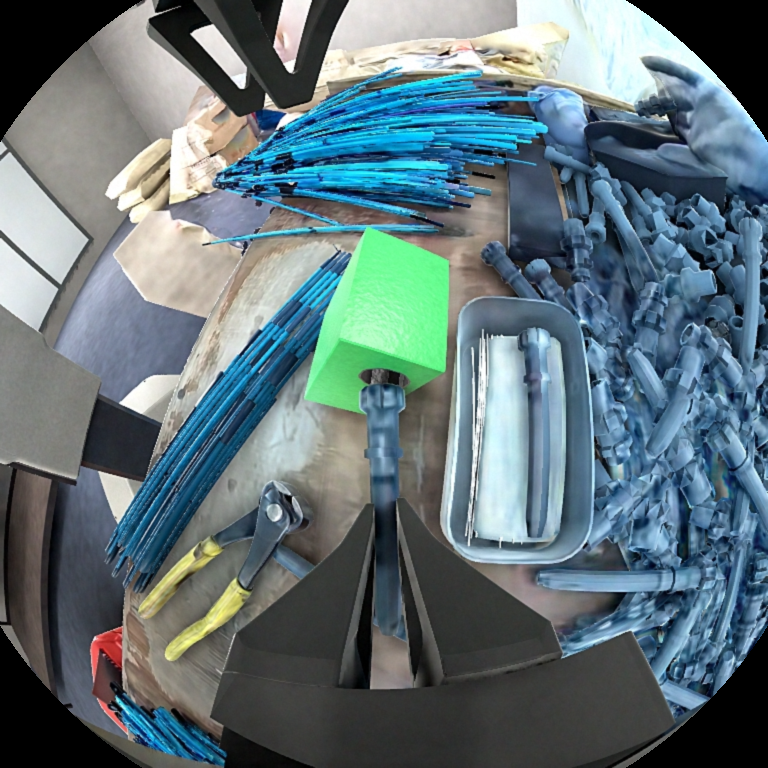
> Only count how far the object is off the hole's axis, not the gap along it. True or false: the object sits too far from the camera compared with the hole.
True
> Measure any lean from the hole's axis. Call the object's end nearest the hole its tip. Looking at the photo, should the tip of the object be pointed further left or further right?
It should be pointed further right.
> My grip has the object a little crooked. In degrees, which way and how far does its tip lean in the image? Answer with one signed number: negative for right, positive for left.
9°
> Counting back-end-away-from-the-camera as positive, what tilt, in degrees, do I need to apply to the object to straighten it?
-5 degrees
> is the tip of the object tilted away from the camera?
no
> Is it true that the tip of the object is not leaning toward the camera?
No
